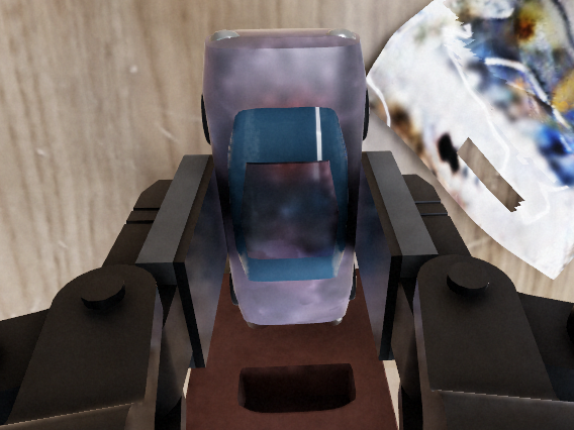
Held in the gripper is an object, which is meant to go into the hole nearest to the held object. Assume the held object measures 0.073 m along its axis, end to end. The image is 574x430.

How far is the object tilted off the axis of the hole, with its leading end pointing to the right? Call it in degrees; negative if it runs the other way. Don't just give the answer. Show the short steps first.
Leading end at (294, 320)
50 mm back along its center line: (288, 150)
If it were straight, that would be at (289, 143)
The difference has a component of 1.5 px to the left
At about 5.16 px/mm, that's 1.5 / 5.16 = 0.3 mm
Its rear end leans asin(0.3 / 50) = 0° that way
Answer: 0
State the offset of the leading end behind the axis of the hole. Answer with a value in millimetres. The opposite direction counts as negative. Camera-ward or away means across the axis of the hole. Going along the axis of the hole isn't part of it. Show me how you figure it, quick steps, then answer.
Leading end at (294, 320), hole at (296, 387)
Gap along the axis ≈ 15.2 mm
Pushed straight in, it lands at (296, 359)
Its miss has a component of 28.7 px away from the viewer
Scale that way ≈ 3.09 px/mm
Offset = 28.7 / 3.09 = 9.3 mm
Answer: 9.3
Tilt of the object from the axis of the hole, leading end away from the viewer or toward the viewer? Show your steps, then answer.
If it were straight, the object would be seen about 43° from end-on
It's seen about 40° from end-on
Its rear end leans 43 - 40 = 3° toward the viewer, so its leading end points away from the viewer
Answer: away
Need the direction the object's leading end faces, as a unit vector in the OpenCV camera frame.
[0.00, 0.78, 0.63]
